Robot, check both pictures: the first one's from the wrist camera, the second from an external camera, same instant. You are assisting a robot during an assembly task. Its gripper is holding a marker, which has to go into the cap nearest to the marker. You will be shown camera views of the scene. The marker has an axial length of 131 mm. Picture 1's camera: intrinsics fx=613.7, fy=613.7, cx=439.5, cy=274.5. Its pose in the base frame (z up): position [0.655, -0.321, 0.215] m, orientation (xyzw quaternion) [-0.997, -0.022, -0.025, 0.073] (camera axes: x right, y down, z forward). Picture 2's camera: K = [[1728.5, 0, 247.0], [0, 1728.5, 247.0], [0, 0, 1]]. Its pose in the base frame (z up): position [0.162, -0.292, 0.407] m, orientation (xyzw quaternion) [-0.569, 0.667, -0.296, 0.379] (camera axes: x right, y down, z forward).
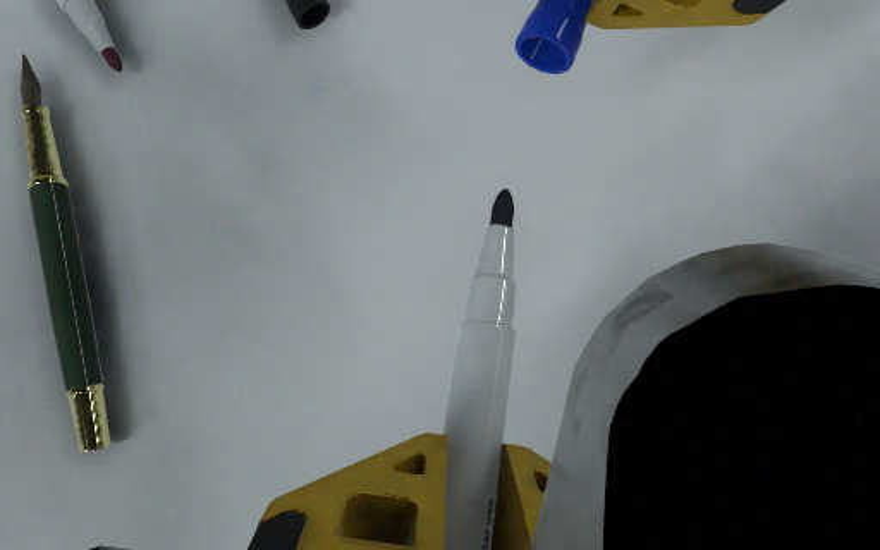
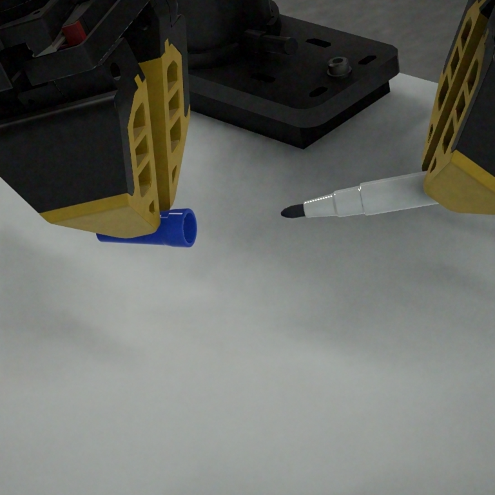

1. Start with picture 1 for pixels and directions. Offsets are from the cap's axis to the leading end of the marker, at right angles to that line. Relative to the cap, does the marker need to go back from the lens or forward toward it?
Back from the lens, 3 mm.
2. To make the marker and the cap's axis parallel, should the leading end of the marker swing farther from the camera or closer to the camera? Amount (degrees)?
1.1° closer
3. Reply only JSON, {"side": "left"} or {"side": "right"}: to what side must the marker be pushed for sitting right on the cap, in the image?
{"side": "left"}
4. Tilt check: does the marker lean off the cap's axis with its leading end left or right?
Left
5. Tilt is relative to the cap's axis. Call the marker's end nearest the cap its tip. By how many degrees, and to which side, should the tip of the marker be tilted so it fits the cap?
15.5° to the right
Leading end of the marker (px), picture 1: (505, 189)
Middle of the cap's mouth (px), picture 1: (543, 54)
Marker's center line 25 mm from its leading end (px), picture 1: (490, 306)
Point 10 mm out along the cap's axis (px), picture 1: (526, 92)
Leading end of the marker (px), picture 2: (280, 213)
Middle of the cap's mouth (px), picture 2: (189, 227)
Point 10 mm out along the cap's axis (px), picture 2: (215, 227)
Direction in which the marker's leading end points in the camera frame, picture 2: [-0.97, 0.17, 0.16]
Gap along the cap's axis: 34 mm
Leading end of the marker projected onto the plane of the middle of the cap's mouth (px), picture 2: (192, 214)
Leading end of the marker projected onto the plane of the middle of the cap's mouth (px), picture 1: (564, 56)
